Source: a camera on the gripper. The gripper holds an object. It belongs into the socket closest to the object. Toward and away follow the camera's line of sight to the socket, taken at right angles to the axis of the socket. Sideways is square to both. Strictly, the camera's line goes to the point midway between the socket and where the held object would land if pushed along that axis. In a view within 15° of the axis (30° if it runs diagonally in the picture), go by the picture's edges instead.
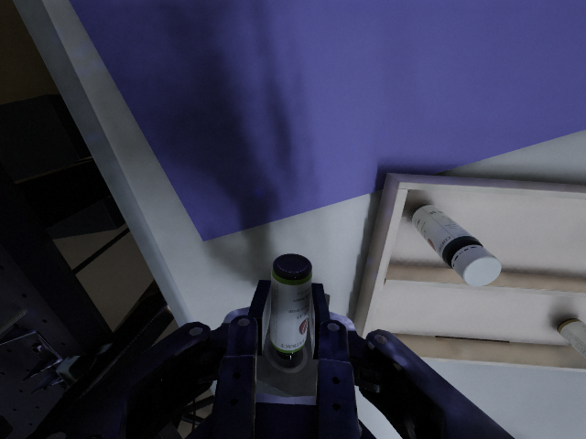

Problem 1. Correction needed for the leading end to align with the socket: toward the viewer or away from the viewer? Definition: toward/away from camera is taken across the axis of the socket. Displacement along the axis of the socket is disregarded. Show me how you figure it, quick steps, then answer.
Leading end at [287, 348], socket at [285, 349]
Gap along the axis ≈ 3.8 mm
Pushed straight in, it lands at [285, 352]
Its miss has a component of 2.3 px toward the viewer
Scale that way ≈ 1.2 px/mm
Offset = 2.3 / 1.2 = 1.9 mm
Final answer: Away
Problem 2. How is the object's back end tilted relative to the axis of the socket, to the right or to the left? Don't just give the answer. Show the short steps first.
Leading end at [287, 348]
50 mm back along its center line: [290, 291]
If it were straight, that would be at [316, 296]
The difference has a component of 24.4 px to the left
At about 1.69 px/mm, that's 24.4 / 1.69 = 14.4 mm
Its back end leans asin(14.4 / 50) = 17° that way, so its leading end points to the right
Final answer: Left
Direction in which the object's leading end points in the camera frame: [-0.05, 0.90, 0.42]
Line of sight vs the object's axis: 39°
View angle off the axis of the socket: 41°
